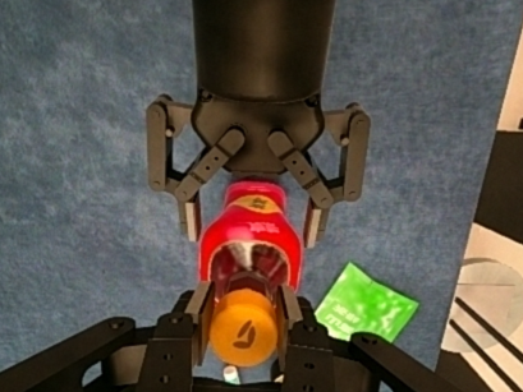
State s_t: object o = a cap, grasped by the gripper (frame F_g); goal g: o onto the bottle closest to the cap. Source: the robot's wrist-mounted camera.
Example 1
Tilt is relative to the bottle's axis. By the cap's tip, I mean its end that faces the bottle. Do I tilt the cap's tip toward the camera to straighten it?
Yes.
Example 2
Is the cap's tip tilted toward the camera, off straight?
No.
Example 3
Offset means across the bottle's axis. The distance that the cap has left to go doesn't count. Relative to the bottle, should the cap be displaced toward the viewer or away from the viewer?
Toward the viewer
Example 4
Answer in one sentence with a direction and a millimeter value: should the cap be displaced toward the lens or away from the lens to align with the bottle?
It should be displaced 2 mm toward the lens.
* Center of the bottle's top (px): [245, 311]
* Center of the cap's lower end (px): [244, 319]
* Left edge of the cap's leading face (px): [212, 316]
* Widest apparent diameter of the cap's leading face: 64 px
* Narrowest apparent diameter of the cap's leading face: 58 px
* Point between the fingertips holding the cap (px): [244, 308]
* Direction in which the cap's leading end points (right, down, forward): [0.02, -0.27, 0.96]
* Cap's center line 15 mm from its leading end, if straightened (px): [242, 337]
